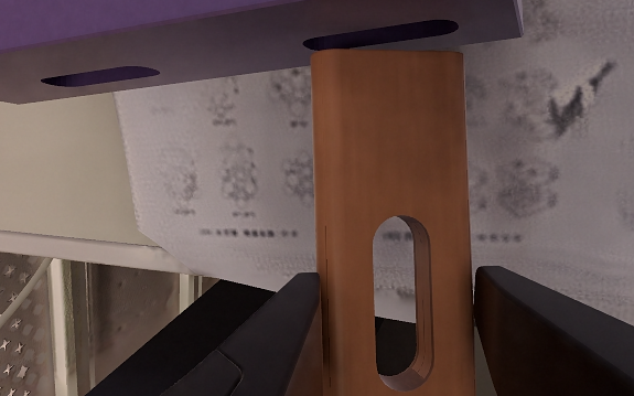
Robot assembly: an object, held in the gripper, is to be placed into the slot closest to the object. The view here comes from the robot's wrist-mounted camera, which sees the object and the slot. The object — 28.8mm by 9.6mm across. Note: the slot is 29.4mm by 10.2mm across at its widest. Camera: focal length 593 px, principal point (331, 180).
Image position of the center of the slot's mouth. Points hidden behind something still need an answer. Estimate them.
(378, 36)
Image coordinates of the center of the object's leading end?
(387, 56)
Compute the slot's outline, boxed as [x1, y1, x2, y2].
[302, 19, 458, 50]
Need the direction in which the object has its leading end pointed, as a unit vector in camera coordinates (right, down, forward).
[-0.03, -1.00, 0.04]
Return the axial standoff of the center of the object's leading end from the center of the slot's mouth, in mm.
4.0 mm
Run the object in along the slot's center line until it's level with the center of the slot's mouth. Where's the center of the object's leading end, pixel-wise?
(386, 35)
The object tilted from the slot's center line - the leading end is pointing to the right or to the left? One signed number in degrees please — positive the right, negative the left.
1
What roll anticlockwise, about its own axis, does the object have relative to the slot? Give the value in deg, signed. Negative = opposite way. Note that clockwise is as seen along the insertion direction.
-31
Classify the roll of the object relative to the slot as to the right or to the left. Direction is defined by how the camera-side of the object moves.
Right
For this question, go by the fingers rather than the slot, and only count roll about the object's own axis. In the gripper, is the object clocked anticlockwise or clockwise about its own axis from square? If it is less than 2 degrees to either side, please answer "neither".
Clockwise
